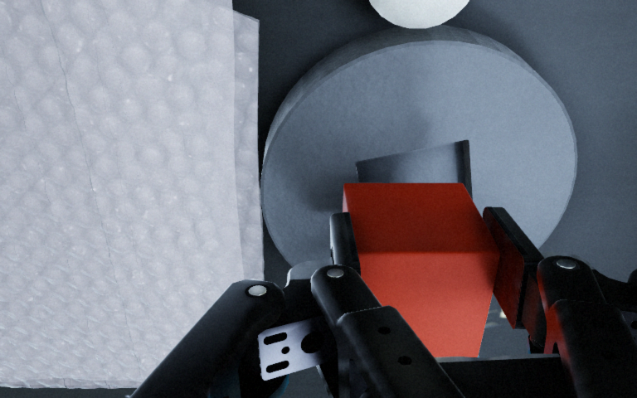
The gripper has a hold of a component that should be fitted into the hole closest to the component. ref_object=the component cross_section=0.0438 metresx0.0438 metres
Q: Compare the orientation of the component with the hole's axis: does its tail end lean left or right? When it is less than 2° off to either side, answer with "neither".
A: neither

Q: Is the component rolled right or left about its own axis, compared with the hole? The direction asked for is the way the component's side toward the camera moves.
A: Right

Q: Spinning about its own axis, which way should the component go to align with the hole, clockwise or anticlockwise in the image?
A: It should go anticlockwise.

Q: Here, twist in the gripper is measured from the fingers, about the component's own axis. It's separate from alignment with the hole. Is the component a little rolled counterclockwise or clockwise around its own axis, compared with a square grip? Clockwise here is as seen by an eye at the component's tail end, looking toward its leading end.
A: Clockwise

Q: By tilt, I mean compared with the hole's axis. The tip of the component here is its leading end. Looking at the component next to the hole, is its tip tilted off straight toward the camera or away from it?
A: Its tip is tilted off away from the camera.

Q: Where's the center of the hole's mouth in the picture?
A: [417, 197]

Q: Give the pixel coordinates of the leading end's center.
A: [398, 232]

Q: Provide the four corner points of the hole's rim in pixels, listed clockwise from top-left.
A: [354, 162], [468, 139], [474, 229], [372, 248]

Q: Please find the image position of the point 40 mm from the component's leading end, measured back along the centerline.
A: [418, 301]

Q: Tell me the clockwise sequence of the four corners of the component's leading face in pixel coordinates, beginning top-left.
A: [343, 181], [463, 181], [447, 276], [339, 277]

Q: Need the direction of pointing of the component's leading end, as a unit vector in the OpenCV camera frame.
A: [-0.03, -0.50, 0.86]

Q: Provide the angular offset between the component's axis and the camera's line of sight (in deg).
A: 35.1°

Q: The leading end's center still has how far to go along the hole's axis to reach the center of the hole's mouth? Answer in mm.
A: 22.8 mm

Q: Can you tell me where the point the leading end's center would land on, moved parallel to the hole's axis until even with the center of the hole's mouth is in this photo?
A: [390, 199]

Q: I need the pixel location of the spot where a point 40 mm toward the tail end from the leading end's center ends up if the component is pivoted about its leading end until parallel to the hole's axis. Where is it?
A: [417, 308]

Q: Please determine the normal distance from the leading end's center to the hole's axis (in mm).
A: 11.5 mm
